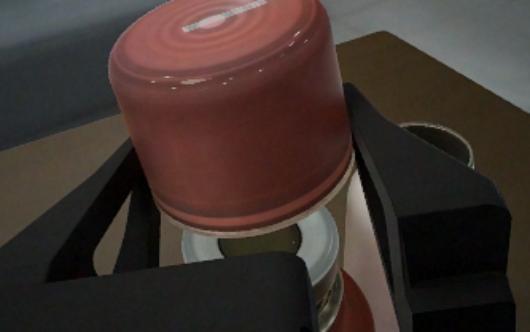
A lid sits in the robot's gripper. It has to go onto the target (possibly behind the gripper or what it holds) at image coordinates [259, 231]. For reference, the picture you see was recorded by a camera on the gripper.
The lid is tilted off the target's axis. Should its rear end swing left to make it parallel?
No
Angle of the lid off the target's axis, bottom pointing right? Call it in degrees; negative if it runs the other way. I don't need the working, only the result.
9
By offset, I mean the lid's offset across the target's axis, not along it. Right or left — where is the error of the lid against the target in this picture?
Left
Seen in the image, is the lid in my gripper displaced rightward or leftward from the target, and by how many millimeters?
Leftward, 1.4 mm
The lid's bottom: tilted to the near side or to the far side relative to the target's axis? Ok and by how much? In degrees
1° to the near side
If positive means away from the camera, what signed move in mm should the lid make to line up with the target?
-5.7 mm
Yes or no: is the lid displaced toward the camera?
No
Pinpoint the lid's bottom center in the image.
x=251, y=161
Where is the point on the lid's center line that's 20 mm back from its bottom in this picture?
x=236, y=109
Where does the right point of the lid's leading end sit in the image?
x=353, y=142
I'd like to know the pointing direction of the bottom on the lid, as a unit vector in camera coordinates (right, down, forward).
[0.22, 0.83, 0.52]
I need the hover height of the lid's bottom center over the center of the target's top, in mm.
24.9
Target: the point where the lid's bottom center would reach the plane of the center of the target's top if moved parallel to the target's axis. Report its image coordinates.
x=254, y=219
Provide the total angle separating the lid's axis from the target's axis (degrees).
10
